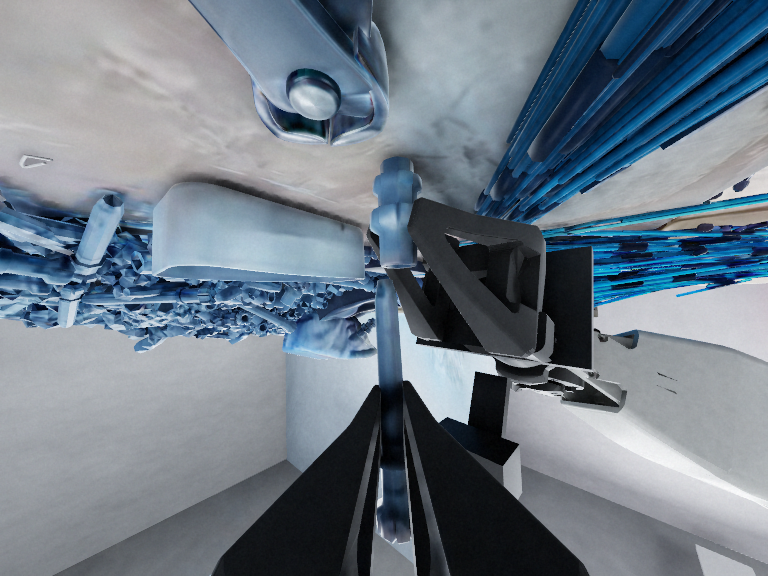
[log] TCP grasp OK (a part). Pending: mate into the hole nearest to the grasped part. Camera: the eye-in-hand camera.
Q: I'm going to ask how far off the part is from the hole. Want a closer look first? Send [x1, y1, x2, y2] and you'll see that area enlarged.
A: [320, 230, 440, 350]
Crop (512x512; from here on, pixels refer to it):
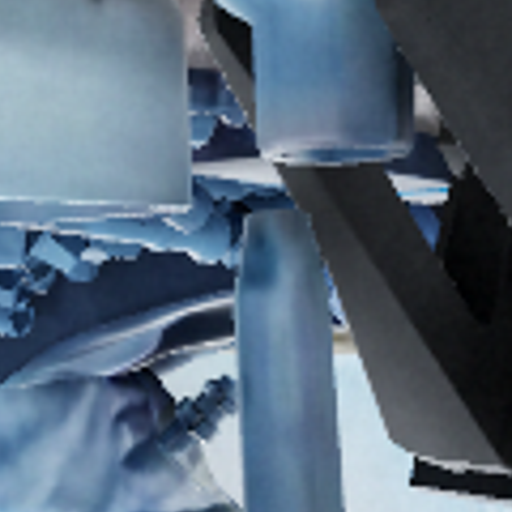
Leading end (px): (276, 215)
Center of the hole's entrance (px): (336, 154)
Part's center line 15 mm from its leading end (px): (284, 354)
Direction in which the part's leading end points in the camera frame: [-0.06, -0.99, 0.16]
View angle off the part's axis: 79°
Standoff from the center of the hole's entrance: 5 mm
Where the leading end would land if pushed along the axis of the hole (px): (275, 171)
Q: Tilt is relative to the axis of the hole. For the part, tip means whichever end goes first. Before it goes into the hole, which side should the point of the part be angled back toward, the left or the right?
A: It should be angled back toward the right.
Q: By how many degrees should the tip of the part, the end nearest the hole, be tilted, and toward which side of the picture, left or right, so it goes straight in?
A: 2° to the right
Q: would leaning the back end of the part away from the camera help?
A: yes
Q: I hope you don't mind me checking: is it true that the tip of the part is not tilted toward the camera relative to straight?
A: Yes
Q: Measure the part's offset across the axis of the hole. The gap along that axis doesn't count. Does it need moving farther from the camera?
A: No.
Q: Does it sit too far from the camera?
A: Yes.
